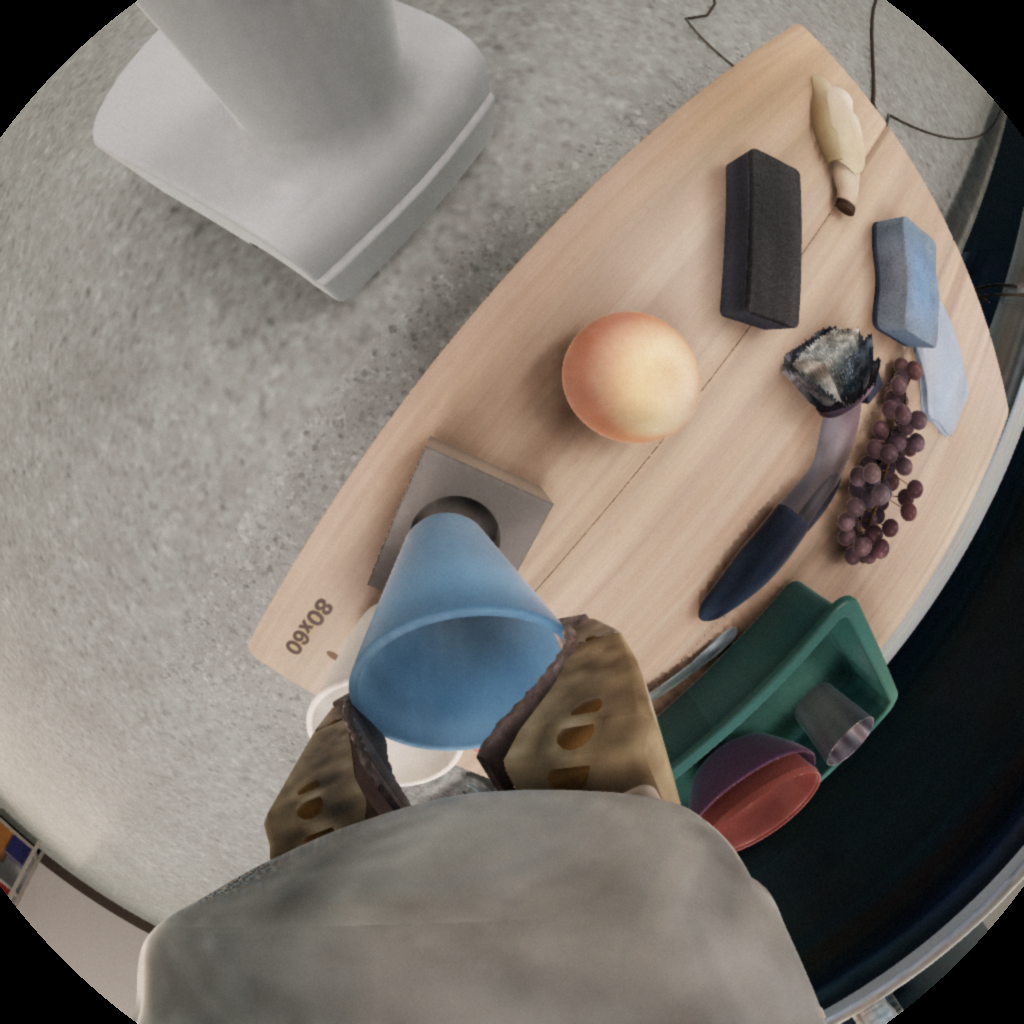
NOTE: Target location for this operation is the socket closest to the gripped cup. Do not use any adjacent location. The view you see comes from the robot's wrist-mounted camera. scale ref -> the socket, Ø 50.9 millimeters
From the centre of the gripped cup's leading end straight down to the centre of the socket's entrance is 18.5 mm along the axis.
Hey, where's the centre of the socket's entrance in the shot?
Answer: [454, 540]

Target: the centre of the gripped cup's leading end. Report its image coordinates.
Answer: [445, 546]

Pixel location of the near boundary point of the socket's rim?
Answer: [455, 495]

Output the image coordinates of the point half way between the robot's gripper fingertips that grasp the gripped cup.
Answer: [469, 671]

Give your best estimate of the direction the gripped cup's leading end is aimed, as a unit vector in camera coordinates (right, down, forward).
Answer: [-0.21, -0.51, 0.84]

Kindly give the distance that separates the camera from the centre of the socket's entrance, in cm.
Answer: 24.3 cm

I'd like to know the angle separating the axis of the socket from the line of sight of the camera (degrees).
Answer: 21

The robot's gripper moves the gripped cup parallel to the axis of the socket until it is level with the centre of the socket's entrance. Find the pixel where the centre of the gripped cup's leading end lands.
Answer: [445, 533]

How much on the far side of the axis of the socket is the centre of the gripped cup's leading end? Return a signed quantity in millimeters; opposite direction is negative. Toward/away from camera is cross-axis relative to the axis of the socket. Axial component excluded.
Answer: -3.7

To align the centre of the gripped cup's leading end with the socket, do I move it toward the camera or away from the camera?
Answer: Away

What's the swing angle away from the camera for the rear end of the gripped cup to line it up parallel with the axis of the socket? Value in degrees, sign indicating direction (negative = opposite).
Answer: -13

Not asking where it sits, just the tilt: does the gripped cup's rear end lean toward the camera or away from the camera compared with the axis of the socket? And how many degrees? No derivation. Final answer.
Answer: 13 deg away

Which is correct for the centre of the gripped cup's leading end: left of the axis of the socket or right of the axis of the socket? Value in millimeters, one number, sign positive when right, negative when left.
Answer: -5.1

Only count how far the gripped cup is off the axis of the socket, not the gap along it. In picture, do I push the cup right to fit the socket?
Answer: Yes

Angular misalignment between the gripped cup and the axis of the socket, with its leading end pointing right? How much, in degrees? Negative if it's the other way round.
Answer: -6

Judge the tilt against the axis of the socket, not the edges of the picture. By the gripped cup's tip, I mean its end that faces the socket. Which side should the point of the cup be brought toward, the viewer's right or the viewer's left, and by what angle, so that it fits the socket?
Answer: The viewer's right, 6°
